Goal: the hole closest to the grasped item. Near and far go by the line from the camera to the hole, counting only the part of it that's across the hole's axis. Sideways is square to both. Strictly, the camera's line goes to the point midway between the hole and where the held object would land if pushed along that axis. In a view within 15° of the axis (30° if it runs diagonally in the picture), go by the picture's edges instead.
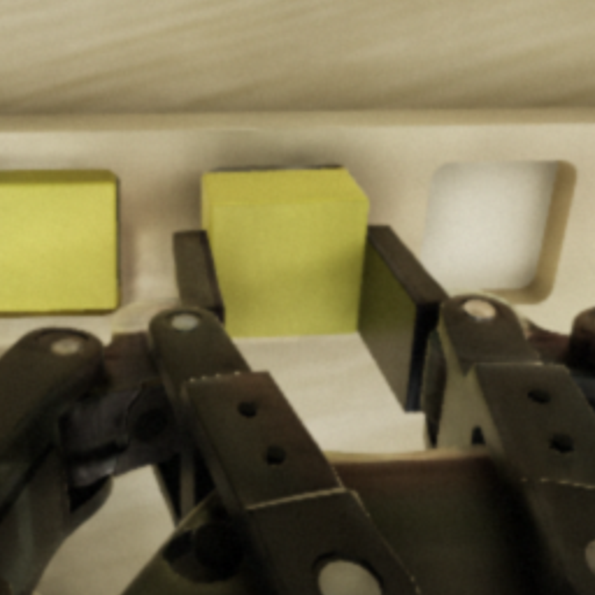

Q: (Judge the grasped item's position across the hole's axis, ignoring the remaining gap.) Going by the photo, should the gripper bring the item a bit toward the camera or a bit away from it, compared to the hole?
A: A bit away from the camera, 6 mm.
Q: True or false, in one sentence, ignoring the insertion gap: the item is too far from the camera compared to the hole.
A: False, it is not too far from the camera.
